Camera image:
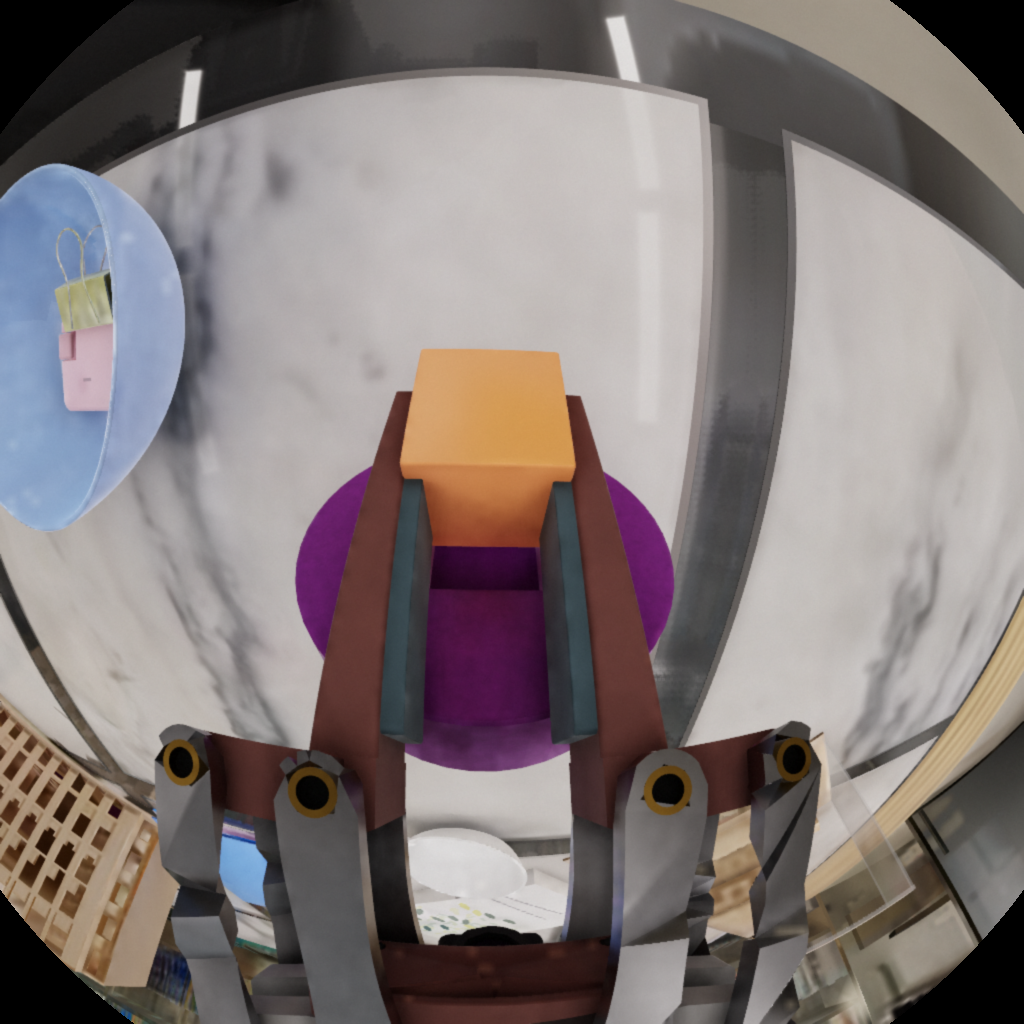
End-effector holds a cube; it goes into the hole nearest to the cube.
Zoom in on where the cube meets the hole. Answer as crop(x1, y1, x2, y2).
crop(300, 310, 680, 690)
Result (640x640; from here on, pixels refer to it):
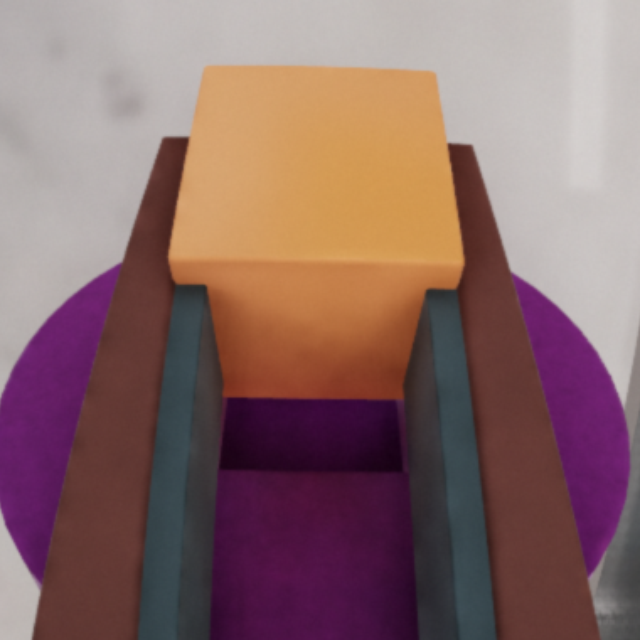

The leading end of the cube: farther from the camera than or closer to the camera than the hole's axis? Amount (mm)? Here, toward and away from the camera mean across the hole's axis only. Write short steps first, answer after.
Leading end at (313, 300), hole at (311, 386)
Gap along the axis ≈ 15.9 mm
Pushed straight in, it lands at (312, 386)
Its miss has a component of 0.4 px farther from the camera
Scale that way ≈ 4.81 px/mm
Offset = 0.4 / 4.81 = 0.1 mm
Answer: farther, 0.1 mm

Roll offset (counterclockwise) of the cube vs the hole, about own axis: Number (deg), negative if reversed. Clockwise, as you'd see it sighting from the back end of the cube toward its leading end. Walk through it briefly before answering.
Across its leading end, its midline runs from (209, 299) to (417, 302)
Matched to the hole, that would run from (210, 298) to (417, 303)
So it's rolled about 0°
Answer: 0

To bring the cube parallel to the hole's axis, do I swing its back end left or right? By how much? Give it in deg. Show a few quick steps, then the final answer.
Leading end at (313, 300)
20 mm back along its center line: (316, 196)
If it were straight, that would be at (316, 166)
The difference has a component of 1.0 px right
At about 8.8 px/mm, that's 1.0 / 8.8 = 0.1 mm
Its back end leans asin(0.1 / 20) = 0° that way
Answer: 0°

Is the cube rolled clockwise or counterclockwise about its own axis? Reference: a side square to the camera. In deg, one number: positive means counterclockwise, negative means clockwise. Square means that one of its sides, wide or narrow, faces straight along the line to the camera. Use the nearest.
+1

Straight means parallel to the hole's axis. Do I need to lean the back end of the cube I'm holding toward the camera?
No.

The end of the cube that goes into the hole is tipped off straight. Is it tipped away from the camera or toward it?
away
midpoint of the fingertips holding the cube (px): (315, 216)
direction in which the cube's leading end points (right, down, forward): [-0.06, 0.54, 0.84]
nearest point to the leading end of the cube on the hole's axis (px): (313, 301)
